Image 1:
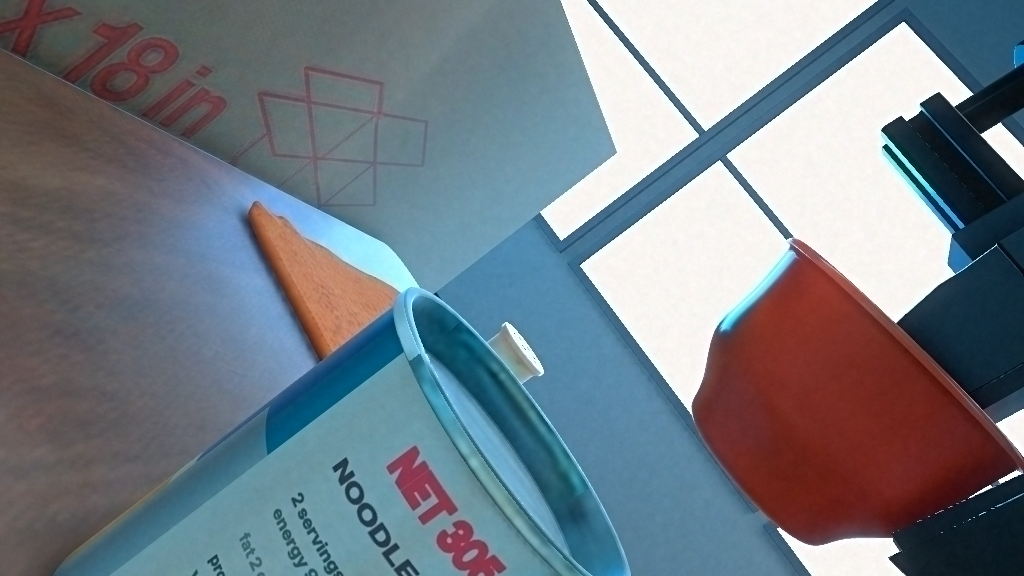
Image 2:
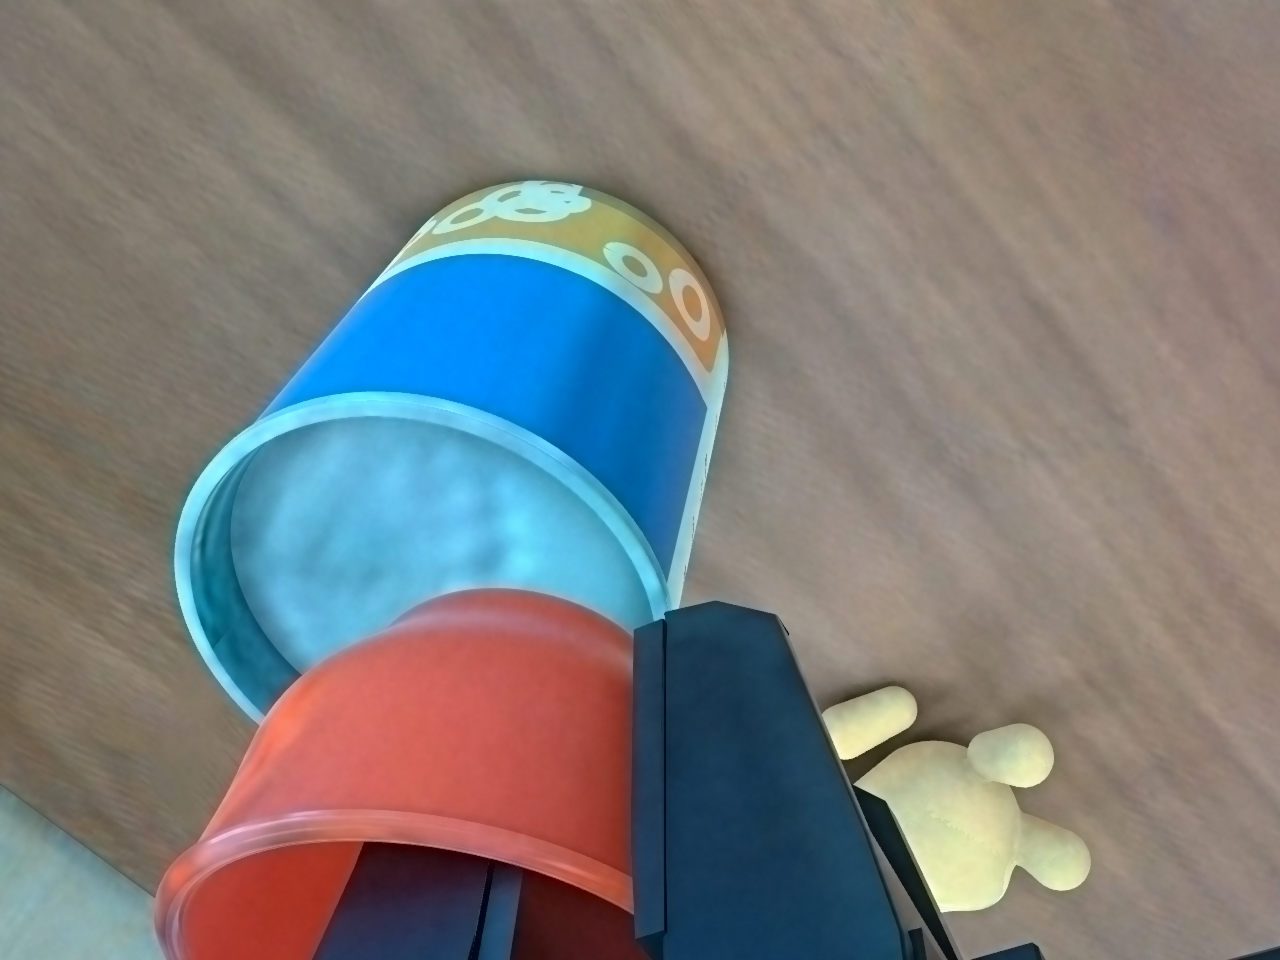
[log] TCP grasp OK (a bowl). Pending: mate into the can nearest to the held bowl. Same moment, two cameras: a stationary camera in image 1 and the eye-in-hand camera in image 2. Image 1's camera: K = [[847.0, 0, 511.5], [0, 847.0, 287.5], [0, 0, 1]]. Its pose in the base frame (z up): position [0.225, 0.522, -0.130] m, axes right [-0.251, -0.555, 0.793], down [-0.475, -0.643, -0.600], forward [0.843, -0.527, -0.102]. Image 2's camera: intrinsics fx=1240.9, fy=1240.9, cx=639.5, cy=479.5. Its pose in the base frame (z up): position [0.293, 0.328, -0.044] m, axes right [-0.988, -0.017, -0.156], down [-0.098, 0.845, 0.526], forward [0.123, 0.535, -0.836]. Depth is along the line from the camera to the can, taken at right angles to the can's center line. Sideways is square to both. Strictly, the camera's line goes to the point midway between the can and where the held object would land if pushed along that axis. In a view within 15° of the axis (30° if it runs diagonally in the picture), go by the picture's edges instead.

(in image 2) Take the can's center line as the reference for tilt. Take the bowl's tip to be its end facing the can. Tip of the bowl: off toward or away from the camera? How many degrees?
Toward, 8.4°
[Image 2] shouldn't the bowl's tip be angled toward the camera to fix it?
no
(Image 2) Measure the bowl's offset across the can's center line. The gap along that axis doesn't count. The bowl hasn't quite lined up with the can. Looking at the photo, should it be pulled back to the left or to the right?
It should be pulled back to the left.
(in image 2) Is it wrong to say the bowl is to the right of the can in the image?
No
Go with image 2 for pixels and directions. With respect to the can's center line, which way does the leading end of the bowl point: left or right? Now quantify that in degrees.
Left, 5.0°
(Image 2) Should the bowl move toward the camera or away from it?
away
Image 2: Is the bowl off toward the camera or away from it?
toward
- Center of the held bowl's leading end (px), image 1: (746, 477)
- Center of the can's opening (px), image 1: (522, 432)
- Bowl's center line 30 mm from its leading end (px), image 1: (893, 353)
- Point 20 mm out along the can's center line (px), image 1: (614, 364)
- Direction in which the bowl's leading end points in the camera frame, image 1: [-0.70, 0.69, 0.21]
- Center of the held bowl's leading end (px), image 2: (527, 678)
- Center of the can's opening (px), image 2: (419, 627)
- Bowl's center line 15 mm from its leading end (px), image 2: (494, 811)
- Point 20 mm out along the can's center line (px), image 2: (364, 740)
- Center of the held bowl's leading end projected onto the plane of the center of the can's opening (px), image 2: (580, 526)
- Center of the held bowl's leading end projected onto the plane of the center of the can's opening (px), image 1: (614, 570)
